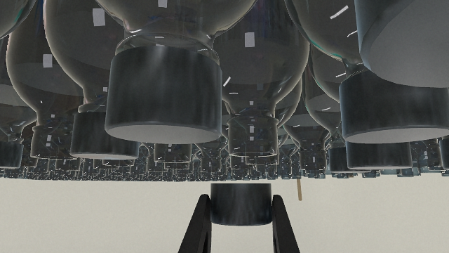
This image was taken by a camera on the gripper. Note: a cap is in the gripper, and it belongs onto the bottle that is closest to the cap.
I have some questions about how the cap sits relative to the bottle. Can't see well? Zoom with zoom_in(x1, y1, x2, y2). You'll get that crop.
zoom_in(140, 93, 300, 253)
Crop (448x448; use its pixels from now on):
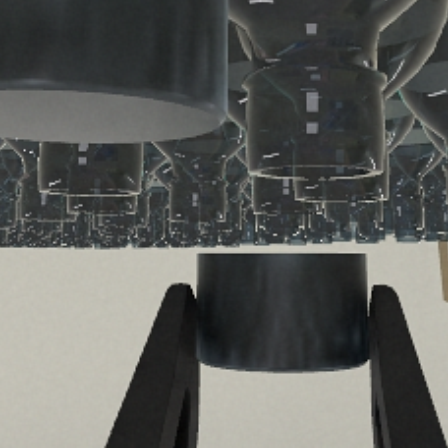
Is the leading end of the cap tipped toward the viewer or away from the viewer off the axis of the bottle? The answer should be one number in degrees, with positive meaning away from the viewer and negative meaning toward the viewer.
0
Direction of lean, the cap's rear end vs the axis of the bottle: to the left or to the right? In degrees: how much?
0 deg
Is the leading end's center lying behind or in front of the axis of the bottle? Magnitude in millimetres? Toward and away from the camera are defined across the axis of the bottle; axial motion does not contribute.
Can't tell exactly from this view: somewhere between 21.0 mm in front and 7.0 mm in front. I'd look again from closer, or from another side.
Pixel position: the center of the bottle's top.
(314, 172)
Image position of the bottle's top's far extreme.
(313, 179)
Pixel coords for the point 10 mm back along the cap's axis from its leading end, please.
(281, 316)
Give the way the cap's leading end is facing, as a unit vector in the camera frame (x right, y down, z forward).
[0.00, -0.98, 0.21]
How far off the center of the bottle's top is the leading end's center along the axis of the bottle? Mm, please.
14.4 mm
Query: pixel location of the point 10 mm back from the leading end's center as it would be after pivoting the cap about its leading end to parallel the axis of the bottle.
(281, 315)
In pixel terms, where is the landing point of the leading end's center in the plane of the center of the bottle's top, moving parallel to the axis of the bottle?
(280, 167)
